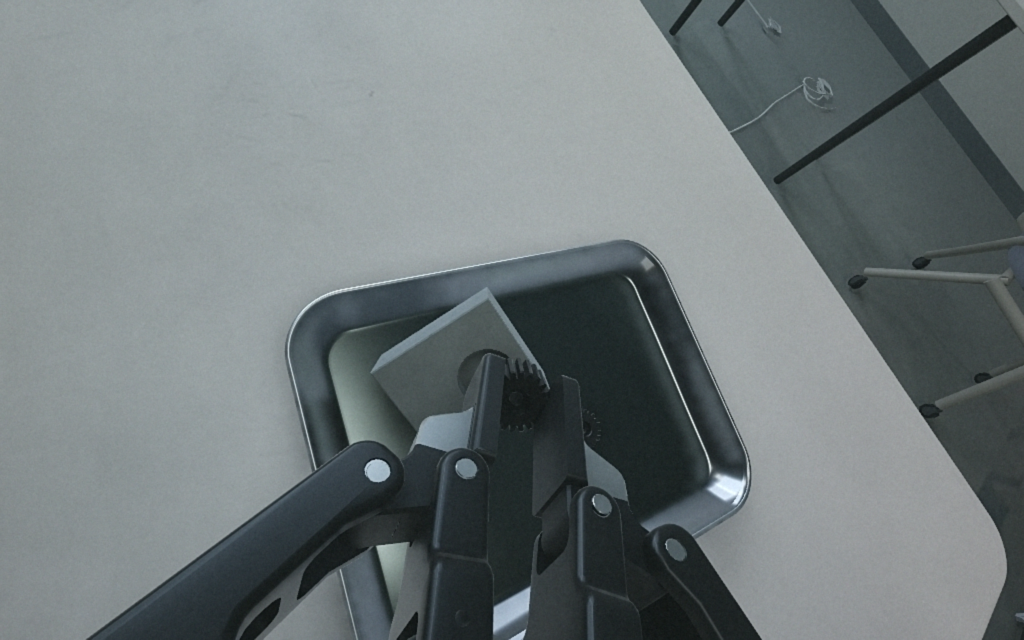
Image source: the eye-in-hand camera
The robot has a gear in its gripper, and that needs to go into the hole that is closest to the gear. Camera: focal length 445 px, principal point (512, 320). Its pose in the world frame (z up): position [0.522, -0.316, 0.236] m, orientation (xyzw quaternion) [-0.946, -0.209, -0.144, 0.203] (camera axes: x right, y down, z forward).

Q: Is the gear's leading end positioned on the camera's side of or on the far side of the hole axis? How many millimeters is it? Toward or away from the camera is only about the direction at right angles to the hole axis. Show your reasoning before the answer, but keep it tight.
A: Leading end at (513, 386), hole at (487, 377)
Gap along the axis ≈ 22.0 mm
Pushed straight in, it lands at (509, 363)
Its miss has a component of 11.6 px towards the camera
Scale that way ≈ 2.39 px/mm
Offset = 11.6 / 2.39 = 4.9 mm
Answer: Camera's side, 4.9 mm
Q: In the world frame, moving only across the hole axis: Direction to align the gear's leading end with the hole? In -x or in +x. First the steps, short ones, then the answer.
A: Move right ≈ -9.1 mm, along [0.82, 0.44, 0.35]
Move away from the camera ≈ 4.9 mm, along [0.57, -0.64, -0.51]
x: -9.1 × 0.82 + 4.9 × 0.57 = -4.7 mm
Answer: -x
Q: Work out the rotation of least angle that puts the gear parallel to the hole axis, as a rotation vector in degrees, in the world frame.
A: [-2, -1, -1]
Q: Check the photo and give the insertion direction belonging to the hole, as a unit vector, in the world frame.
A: [0.00, 0.62, -0.78]
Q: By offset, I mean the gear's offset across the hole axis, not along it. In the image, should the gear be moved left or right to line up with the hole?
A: Left
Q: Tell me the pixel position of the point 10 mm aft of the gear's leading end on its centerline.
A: (516, 400)
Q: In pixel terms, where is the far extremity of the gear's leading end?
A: (516, 414)
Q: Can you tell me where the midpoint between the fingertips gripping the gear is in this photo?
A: (520, 386)
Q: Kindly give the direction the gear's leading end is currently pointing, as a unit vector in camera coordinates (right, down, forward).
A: [-0.08, -0.30, 0.95]
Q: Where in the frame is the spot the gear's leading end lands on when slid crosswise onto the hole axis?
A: (488, 402)
